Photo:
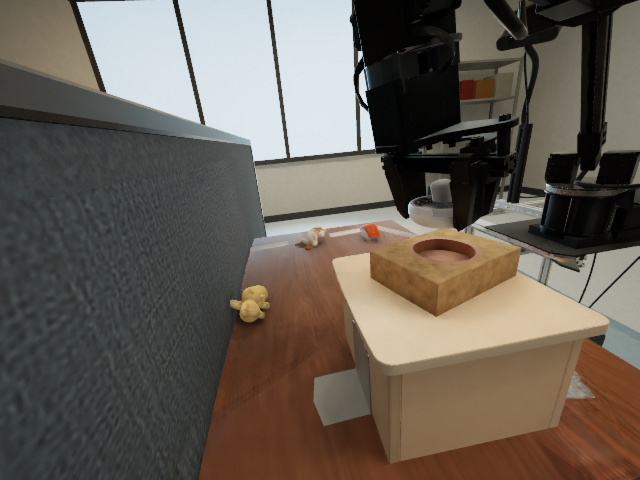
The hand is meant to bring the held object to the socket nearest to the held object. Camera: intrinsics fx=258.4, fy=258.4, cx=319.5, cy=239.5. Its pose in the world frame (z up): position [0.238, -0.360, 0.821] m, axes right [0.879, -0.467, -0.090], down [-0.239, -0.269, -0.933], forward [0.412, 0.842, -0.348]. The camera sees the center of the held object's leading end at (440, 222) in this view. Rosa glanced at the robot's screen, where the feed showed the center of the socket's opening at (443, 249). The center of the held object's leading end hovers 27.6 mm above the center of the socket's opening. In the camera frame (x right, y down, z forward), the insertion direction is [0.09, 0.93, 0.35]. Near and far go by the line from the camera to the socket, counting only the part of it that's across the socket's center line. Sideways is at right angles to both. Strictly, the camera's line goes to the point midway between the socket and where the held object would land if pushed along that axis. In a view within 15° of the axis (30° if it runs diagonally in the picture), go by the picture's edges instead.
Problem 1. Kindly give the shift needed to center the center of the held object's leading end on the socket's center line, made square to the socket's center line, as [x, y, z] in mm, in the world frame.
[13.9, 6.3, 0.0]
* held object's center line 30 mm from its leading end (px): (442, 183)
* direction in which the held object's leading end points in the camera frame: [0.11, 0.93, 0.35]
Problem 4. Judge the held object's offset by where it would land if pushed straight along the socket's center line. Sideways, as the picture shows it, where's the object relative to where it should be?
Too far left
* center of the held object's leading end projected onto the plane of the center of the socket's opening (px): (438, 255)
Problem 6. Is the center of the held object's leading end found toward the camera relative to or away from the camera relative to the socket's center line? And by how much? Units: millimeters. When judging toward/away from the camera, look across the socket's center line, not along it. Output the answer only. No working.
toward, 14.9 mm
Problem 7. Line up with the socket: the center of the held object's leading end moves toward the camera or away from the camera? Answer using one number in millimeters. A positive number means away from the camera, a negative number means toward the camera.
14.9
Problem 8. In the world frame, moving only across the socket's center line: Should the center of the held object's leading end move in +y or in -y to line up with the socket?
+y
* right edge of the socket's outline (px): (476, 251)
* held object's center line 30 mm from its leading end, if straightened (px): (443, 183)
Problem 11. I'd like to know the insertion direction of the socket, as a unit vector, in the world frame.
[0.00, 0.00, -1.00]
